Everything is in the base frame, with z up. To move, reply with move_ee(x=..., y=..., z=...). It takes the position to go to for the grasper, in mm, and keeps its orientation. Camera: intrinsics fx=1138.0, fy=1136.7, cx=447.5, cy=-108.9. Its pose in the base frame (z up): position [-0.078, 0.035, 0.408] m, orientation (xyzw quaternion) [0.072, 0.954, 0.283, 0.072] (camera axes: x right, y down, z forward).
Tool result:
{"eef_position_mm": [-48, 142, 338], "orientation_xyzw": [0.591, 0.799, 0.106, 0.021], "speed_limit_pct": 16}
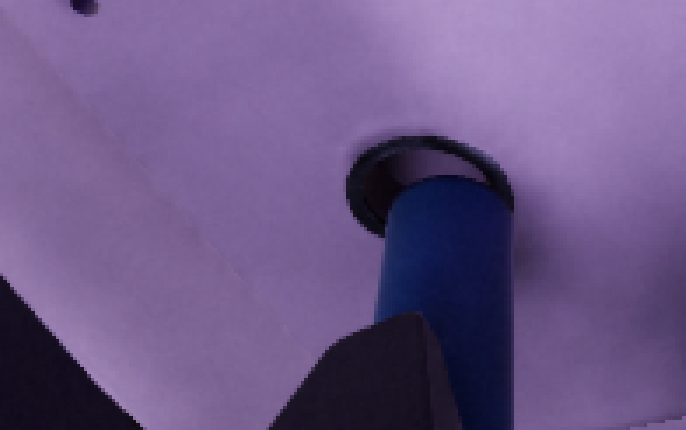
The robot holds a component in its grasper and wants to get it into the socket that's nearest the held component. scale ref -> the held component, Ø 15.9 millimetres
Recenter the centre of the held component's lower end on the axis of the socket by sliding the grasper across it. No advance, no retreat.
move_ee(x=-45, y=141, z=338)

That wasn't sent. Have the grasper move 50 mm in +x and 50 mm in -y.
move_ee(x=2, y=92, z=338)
